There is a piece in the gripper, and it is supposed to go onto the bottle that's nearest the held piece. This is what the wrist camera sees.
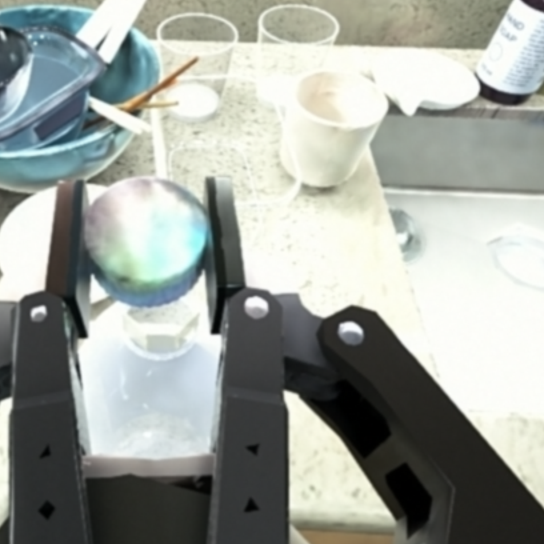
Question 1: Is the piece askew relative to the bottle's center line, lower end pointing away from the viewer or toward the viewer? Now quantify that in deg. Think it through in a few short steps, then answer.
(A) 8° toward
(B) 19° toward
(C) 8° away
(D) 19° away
If it were straight, the piece would be seen about 37° from end-on
It's seen about 29° from end-on
Its rear end leans 37 - 29 = 8° toward the viewer, so its lower end points away from the viewer
=> C
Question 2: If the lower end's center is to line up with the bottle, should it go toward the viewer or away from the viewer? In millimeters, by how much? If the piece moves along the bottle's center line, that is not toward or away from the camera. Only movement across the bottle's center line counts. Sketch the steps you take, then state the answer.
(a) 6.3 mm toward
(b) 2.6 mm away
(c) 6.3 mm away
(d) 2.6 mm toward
Lower end at (147, 253), bottle at (160, 299)
Gap along the axis ≈ 34.2 mm
Pushed straight on, it lands at (148, 315)
Its miss has a component of 15.7 px toward the viewer
Scale that way ≈ 2.51 px/mm
Offset = 15.7 / 2.51 = 6.3 mm
=> c
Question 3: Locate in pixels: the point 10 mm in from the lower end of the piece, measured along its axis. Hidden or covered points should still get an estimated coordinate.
(146, 235)
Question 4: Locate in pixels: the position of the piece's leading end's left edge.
(87, 253)
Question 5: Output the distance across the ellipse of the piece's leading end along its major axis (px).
118 px
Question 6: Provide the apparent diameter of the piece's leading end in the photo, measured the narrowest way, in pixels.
103 px
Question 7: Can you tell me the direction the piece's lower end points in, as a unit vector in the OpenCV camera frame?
[-0.01, 0.50, 0.87]
